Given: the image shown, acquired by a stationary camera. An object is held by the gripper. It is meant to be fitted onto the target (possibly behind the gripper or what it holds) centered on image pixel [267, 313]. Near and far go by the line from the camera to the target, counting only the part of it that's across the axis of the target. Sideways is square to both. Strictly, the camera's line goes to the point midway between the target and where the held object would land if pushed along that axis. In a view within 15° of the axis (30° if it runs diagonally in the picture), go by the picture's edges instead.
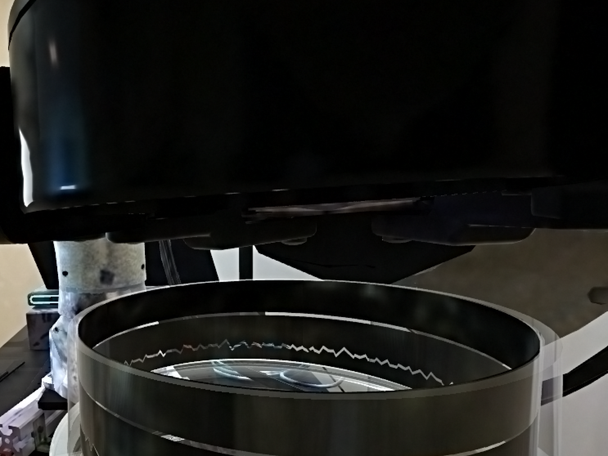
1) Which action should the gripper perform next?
Swing the object's back end 2.5° towards the camera, pivoting on its leading end. Shift the object 1.0 mm right. Then slide it straight on.
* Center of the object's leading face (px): [257, 203]
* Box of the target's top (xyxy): [66, 278, 565, 401]

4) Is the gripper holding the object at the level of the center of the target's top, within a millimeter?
No
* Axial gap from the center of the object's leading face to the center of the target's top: 13.1 mm
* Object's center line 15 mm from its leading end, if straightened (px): [257, 64]
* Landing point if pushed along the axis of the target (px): [258, 313]
